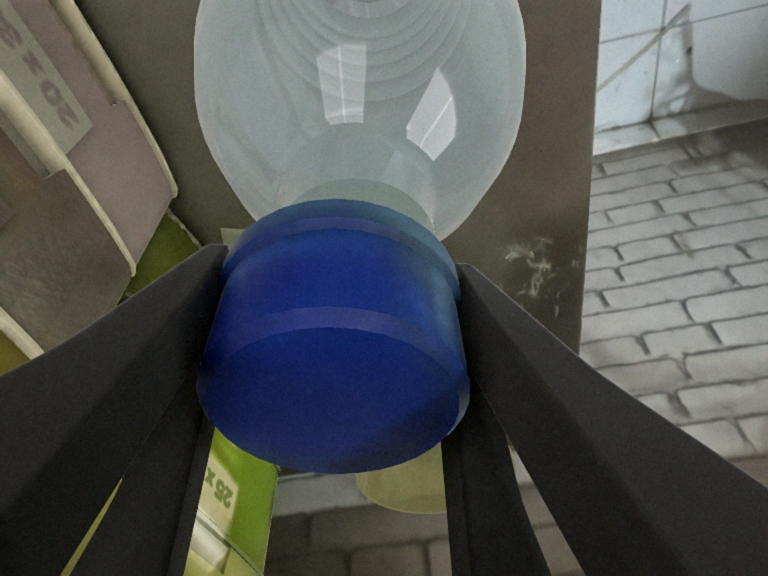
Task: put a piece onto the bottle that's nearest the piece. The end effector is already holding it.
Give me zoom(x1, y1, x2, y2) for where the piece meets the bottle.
zoom(190, 110, 560, 480)
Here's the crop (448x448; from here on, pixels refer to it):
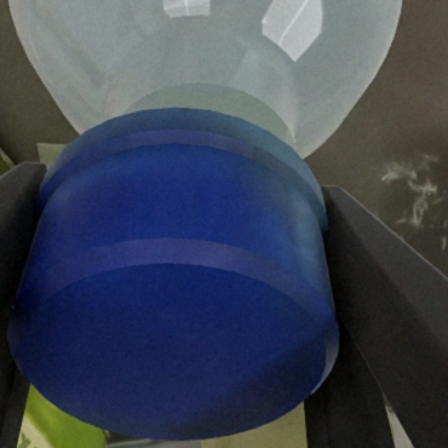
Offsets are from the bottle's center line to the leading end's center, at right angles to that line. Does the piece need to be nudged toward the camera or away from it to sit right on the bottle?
Toward it
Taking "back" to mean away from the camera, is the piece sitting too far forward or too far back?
too far back
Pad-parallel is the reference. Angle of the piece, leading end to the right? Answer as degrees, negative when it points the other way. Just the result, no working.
1
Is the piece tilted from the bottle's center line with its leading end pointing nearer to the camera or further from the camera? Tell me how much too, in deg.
nearer, 1°
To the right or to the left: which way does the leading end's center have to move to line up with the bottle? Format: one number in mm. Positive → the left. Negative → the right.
-2
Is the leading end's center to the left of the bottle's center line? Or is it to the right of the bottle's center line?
left
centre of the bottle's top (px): [201, 168]
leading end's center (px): [183, 228]
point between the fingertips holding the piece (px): [182, 211]
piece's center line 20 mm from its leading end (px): [175, 366]
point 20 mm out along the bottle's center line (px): [198, 278]
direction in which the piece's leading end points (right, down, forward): [-0.02, -0.68, 0.74]
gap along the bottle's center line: 10 mm
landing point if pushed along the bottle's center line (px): [186, 177]
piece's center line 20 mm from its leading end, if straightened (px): [174, 365]
